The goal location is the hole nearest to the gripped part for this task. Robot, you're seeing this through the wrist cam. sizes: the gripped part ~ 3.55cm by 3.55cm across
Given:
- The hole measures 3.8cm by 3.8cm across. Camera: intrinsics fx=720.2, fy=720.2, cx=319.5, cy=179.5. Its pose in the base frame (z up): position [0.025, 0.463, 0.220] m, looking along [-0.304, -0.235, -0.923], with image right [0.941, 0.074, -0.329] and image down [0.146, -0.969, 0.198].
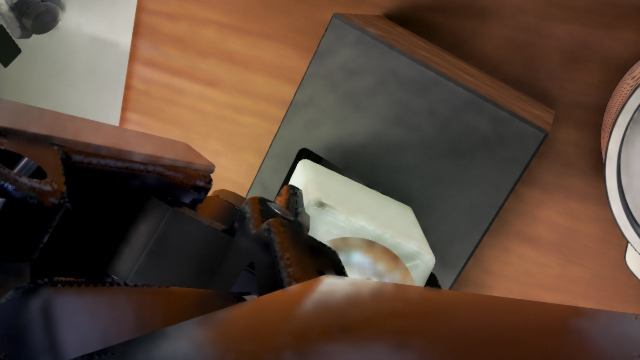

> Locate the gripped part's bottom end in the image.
(331, 239)

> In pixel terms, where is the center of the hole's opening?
(327, 231)

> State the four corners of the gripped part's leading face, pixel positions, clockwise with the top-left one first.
(301, 156), (415, 208), (361, 320), (248, 269)

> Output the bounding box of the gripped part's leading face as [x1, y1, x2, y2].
[248, 156, 415, 320]

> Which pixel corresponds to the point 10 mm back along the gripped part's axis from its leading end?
(333, 246)

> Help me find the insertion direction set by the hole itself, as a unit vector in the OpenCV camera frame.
[0.33, -0.20, 0.92]

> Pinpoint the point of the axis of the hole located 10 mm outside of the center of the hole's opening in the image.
(316, 240)

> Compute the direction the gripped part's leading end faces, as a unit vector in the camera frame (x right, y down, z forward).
[-0.04, -0.11, 0.99]

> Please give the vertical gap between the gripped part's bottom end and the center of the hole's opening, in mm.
9.7 mm

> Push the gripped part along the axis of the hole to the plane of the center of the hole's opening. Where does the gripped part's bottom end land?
(342, 230)

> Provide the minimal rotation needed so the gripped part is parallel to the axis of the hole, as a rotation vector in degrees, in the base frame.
[8, -21, 0]

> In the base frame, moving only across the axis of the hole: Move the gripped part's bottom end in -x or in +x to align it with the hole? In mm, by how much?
-x, 4.4 mm

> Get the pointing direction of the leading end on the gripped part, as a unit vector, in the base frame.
[-0.35, -0.13, -0.93]

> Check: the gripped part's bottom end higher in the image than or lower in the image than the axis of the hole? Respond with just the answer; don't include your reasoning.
Higher

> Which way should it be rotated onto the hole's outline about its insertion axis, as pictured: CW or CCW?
CW

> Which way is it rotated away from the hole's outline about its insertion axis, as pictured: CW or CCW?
CCW

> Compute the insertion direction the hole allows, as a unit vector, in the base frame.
[0.00, 0.00, -1.00]

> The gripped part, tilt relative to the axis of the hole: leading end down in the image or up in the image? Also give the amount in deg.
Down, 6°

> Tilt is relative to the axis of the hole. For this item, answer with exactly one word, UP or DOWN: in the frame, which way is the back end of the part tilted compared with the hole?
UP

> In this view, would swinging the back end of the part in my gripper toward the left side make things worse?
No

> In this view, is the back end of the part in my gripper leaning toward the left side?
No
